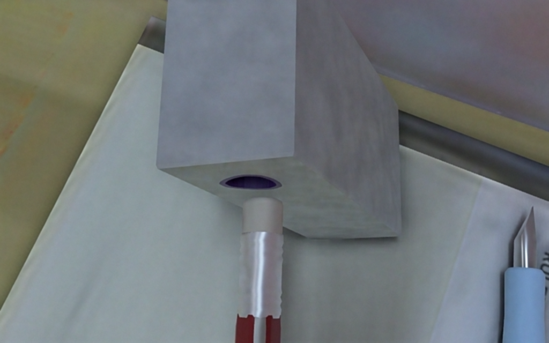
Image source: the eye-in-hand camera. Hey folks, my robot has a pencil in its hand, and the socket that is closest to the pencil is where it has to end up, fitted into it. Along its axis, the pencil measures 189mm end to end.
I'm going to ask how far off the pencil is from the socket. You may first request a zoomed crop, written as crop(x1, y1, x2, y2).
crop(180, 133, 390, 343)
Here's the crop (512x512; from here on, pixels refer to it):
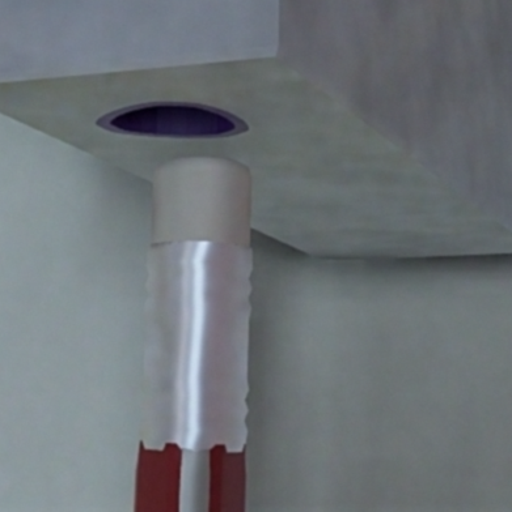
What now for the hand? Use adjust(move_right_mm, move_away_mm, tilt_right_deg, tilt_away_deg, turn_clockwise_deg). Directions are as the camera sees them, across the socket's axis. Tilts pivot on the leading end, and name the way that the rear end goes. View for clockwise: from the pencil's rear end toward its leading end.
adjust(-2.2, 0.1, 1, -4, 0)
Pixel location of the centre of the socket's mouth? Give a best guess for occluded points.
[173, 121]
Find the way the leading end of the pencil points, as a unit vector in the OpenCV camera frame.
[0.03, -0.98, 0.19]
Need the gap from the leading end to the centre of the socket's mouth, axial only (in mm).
2.7 mm
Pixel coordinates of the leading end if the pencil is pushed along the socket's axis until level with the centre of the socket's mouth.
[205, 122]
